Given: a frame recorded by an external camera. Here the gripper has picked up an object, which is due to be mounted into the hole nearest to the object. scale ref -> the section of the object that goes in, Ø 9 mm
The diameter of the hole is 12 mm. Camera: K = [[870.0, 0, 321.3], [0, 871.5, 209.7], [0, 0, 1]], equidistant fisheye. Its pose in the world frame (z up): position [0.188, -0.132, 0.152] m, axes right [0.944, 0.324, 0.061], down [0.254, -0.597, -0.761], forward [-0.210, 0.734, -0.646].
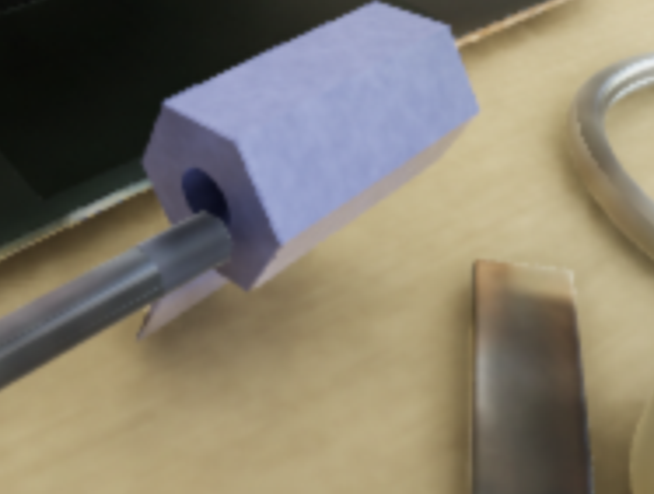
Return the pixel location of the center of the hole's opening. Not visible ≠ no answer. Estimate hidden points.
(205, 200)
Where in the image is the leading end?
(216, 234)
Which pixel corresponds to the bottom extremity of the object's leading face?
(230, 259)
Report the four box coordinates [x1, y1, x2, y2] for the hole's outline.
[181, 167, 230, 232]
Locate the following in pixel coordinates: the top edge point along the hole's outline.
(186, 169)
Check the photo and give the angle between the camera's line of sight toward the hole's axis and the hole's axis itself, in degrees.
60°
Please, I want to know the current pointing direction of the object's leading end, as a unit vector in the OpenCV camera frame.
[0.65, -0.38, 0.66]
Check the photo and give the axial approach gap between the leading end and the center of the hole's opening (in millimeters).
2.4 mm
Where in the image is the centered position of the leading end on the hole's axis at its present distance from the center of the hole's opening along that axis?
(194, 207)
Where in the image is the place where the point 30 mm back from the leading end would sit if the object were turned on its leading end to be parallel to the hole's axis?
(67, 329)
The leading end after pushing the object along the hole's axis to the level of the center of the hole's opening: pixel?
(227, 228)
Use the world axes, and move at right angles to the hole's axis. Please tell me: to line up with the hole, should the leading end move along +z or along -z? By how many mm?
+z, 2.6 mm
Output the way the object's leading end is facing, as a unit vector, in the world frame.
[0.38, 0.92, -0.10]
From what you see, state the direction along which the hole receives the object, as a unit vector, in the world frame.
[0.40, 0.92, 0.00]
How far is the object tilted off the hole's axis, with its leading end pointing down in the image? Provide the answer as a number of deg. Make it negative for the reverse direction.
3
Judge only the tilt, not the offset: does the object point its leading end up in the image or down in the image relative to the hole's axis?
down
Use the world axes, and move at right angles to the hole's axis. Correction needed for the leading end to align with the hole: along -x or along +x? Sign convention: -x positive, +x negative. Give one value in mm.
4.9
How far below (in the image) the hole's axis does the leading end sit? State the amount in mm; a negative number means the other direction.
5.8
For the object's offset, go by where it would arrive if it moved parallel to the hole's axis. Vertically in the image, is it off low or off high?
Low
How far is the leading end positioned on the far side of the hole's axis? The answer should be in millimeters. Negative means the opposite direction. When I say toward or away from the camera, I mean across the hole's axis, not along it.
-1.5
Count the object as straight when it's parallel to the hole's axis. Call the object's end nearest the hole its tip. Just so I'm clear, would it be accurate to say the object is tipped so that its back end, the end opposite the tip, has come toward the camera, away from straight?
Yes
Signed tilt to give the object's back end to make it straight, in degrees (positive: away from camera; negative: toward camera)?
+5°
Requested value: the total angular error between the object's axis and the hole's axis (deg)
6°
